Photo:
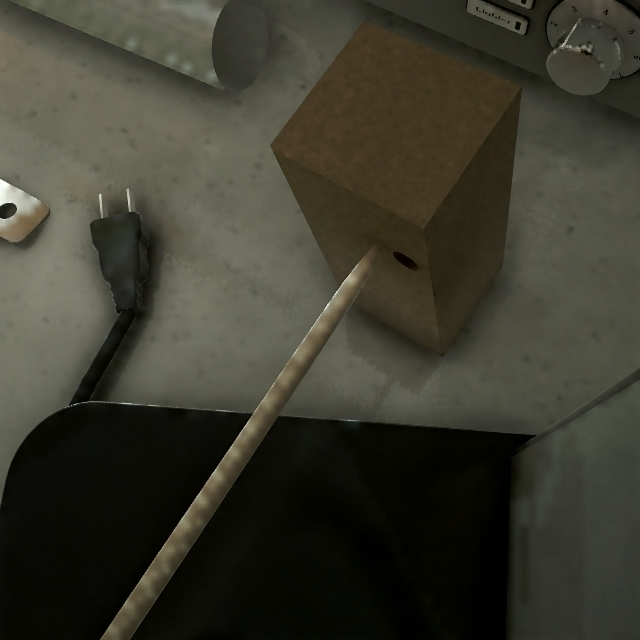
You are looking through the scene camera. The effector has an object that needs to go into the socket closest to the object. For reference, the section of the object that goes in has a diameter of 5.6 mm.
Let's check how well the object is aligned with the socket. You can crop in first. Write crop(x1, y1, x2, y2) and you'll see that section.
crop(320, 190, 450, 320)
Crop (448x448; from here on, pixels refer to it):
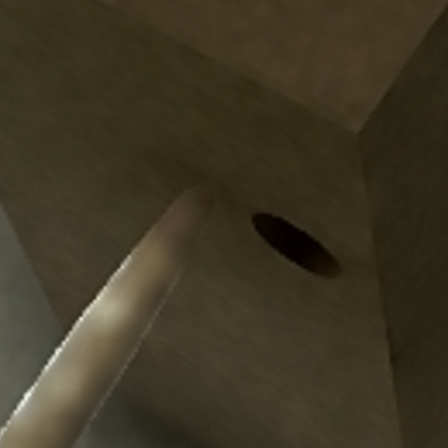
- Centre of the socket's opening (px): (296, 245)
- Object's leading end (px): (203, 192)
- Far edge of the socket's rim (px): (286, 258)
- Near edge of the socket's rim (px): (306, 233)
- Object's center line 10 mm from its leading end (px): (135, 293)
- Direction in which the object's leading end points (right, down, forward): [0.55, -0.82, 0.18]
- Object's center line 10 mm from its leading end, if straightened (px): (133, 293)
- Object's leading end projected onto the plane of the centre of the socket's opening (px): (212, 179)
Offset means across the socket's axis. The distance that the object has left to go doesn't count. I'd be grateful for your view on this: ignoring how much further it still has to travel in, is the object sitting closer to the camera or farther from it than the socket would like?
closer
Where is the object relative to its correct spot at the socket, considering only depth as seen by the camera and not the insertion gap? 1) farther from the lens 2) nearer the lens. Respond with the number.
2
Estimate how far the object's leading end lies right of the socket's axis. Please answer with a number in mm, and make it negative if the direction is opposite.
-8.5
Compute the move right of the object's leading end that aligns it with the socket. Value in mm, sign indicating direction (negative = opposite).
+8.5
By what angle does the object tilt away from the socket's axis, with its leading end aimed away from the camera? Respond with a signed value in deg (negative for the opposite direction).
+1
